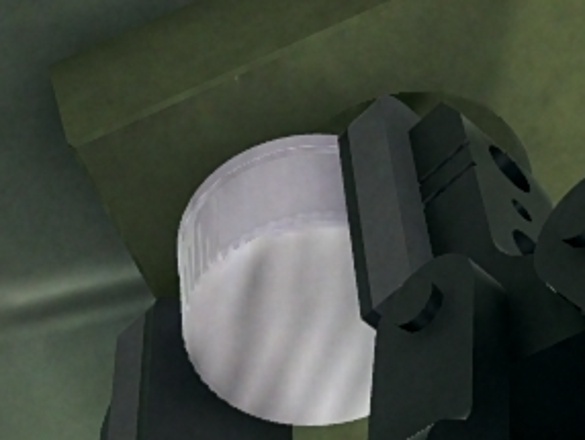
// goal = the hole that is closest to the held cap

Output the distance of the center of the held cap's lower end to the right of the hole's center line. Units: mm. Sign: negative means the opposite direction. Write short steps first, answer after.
Leading end at (309, 242), hole at (398, 217)
Gap along the axis ≈ 2.7 mm
Pushed straight in, it lands at (304, 230)
Its miss has a component of 90.0 px to the left
Scale that way ≈ 8.23 px/mm
Offset = 90.0 / 8.23 = 10.9 mm
Final answer: -10.9

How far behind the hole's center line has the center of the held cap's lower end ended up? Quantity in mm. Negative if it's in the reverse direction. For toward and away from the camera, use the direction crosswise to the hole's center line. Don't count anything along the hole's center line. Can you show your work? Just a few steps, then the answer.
Leading end at (309, 242), hole at (398, 217)
Gap along the axis ≈ 2.7 mm
Pushed straight in, it lands at (304, 230)
Its miss has a component of 29.3 px toward the viewer
Scale that way ≈ 6.52 px/mm
Offset = 29.3 / 6.52 = 4.5 mm
Final answer: -4.5

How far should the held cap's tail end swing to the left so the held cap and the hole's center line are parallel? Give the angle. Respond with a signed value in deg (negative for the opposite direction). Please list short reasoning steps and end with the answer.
Leading end at (309, 242)
10 mm back along its center line: (318, 295)
If it were straight, that would be at (330, 291)
The difference has a component of 13.4 px to the left
At about 8.72 px/mm, that's 13.4 / 8.72 = 1.5 mm
Its tail end leans asin(1.5 / 10) = 9° that way, so its leading end points to the right
Final answer: -9
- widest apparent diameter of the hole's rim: 288 px
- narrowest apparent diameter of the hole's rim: 226 px
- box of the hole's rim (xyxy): [257, 91, 533, 333]
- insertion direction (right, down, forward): [-0.29, -0.58, 0.76]
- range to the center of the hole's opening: 20.2 cm
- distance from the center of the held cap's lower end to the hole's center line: 11.8 mm
